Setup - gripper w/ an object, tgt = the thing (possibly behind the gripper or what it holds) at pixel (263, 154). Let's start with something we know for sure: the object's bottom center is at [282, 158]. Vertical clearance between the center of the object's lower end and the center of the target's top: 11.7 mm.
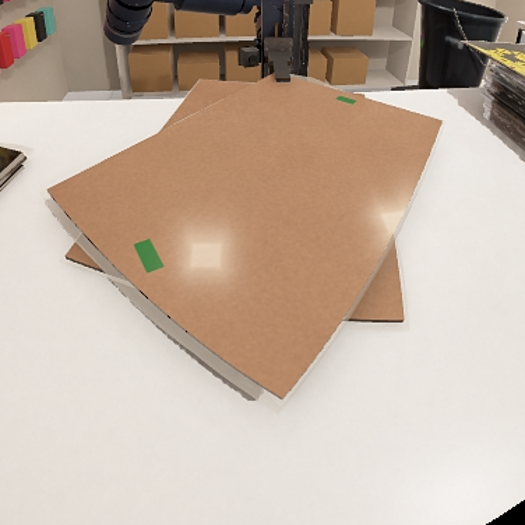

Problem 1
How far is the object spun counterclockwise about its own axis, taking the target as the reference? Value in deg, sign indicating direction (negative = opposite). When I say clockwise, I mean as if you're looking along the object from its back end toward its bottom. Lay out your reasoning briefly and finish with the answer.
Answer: Across its bottom, its midline runs from [190, 118] to [409, 209]
Matched to the target, that would run from [159, 143] to [412, 168]
So it's rolled about 27° clockwise
=> -27

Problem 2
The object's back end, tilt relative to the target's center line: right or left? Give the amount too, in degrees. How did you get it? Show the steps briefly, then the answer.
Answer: Bottom at [282, 158]
10 mm back along its center line: [283, 148]
If it were straight, that would be at [283, 148]
The difference has a component of 0.2 px left
At about 1.31 px/mm, that's 0.2 / 1.31 = 0.2 mm
Its back end leans asin(0.2 / 10) = 1° that way, so its bottom points right
=> Left, 1°

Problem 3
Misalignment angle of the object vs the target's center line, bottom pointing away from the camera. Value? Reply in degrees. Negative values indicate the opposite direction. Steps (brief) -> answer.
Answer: Bottom at [282, 158]
10 mm back along its center line: [283, 148]
If it were straight, that would be at [283, 148]
The difference has a component of 0.1 px away from the camera
At about 0.74 px/mm, that's 0.1 / 0.74 = 0.1 mm
Its back end leans asin(0.1 / 10) = 1° that way, so its bottom points toward the camera
=> -1

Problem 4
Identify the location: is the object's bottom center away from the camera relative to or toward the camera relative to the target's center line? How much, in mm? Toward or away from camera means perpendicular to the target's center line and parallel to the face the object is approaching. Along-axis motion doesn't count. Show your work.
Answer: Bottom at [282, 158], target at [263, 154]
Gap along the axis ≈ 11.7 mm
Pushed straight on, it lands at [281, 170]
Its miss has a component of 14.6 px toward the camera
Scale that way ≈ 0.72 px/mm
Offset = 14.6 / 0.72 = 20.3 mm
=> Toward, 20.3 mm

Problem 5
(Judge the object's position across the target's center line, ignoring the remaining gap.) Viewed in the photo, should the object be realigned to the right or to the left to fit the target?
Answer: Left

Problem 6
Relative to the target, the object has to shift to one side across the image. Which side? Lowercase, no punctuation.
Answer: left

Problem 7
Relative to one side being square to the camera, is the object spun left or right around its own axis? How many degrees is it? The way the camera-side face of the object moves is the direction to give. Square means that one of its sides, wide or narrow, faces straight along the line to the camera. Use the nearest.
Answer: Left, 31°
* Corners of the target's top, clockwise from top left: [200, 78], [364, 93], [405, 320], [63, 256]
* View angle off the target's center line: 54°
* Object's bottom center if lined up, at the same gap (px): [263, 143]
